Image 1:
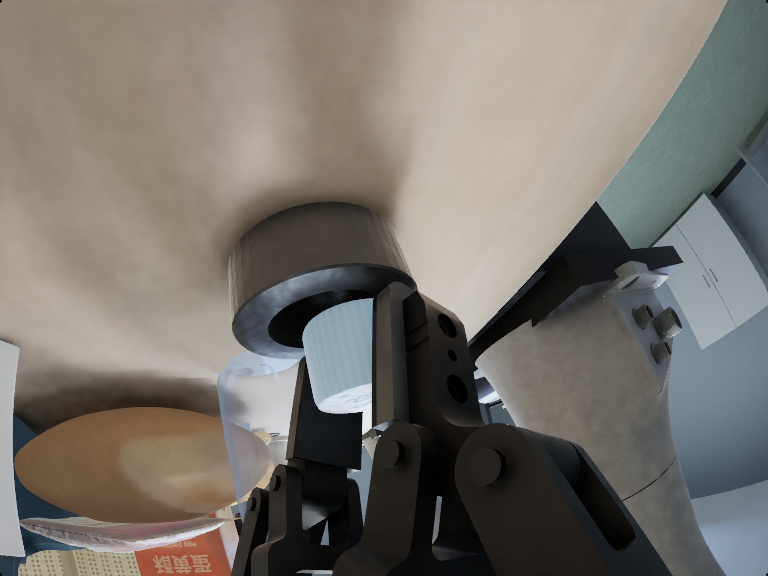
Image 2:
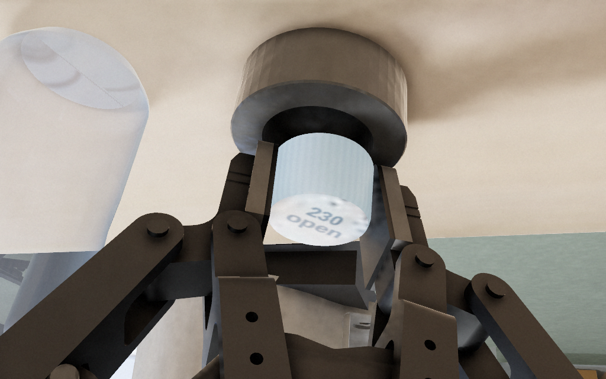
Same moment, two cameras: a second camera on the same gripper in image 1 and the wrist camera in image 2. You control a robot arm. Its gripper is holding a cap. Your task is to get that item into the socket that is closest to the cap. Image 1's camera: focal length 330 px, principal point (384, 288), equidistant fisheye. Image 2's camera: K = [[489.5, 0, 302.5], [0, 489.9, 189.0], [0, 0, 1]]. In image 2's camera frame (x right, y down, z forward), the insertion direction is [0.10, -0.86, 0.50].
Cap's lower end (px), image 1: (357, 327)
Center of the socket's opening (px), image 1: (328, 323)
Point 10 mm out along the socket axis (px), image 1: (335, 353)
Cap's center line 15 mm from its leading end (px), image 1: (368, 374)
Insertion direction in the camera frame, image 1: [-0.29, -0.83, 0.47]
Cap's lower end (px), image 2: (322, 165)
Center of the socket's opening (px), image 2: (317, 142)
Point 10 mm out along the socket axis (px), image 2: (314, 168)
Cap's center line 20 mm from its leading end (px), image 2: (318, 215)
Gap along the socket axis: 3 mm
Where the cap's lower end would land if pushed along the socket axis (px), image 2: (323, 157)
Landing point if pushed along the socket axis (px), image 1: (355, 318)
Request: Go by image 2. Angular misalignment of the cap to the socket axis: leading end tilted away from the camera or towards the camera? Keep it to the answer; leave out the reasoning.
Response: Away
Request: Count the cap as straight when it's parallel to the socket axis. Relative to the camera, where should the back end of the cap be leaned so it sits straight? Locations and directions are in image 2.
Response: Away from the camera
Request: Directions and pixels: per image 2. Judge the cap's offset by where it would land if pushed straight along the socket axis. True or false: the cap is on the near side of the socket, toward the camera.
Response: False
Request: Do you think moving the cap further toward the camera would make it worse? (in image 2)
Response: No
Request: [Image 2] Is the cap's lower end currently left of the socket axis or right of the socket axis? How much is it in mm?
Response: Right, 3 mm
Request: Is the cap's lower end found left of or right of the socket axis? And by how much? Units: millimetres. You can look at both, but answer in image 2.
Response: Right, 3 mm
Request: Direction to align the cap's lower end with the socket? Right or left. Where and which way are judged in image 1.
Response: Left
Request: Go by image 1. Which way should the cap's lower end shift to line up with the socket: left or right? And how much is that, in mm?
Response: Left, 8 mm
